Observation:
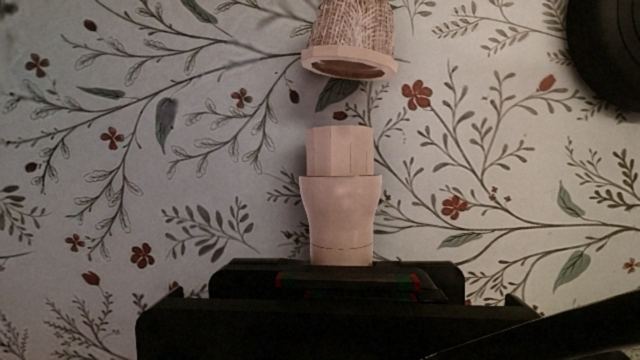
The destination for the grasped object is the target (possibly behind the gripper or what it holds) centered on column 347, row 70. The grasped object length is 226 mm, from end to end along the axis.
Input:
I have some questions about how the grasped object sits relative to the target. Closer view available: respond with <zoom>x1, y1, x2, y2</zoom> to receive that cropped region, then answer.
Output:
<zoom>230, 0, 560, 330</zoom>
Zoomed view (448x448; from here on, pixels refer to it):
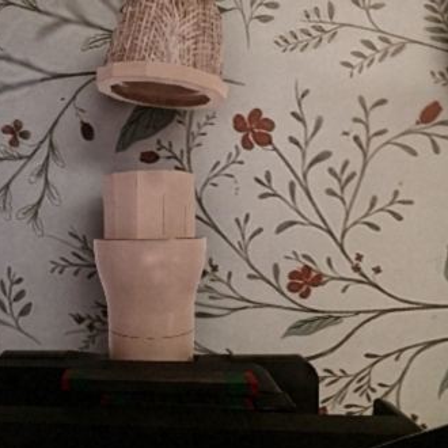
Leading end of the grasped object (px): [148, 176]
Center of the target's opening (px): [159, 95]
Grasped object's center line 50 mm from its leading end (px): [150, 299]
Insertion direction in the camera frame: [0.13, -0.98, -0.16]
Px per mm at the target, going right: 2.5
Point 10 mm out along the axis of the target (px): [156, 121]
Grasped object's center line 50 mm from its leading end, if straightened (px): [131, 294]
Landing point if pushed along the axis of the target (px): [160, 94]
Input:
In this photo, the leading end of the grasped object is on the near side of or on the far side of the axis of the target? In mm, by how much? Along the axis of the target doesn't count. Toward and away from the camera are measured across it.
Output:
Hard to tell from this view: probably between 6 mm to the near side and 5 mm to the far side. A closer look or another angle would help.
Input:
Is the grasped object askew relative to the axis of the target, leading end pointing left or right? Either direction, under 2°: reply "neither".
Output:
Left
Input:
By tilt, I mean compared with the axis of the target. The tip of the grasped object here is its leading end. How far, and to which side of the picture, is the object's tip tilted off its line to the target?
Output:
9° to the left
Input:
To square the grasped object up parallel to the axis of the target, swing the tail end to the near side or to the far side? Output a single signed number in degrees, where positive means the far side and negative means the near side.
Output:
7
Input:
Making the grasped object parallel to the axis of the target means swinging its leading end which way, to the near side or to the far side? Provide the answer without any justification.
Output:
Near side
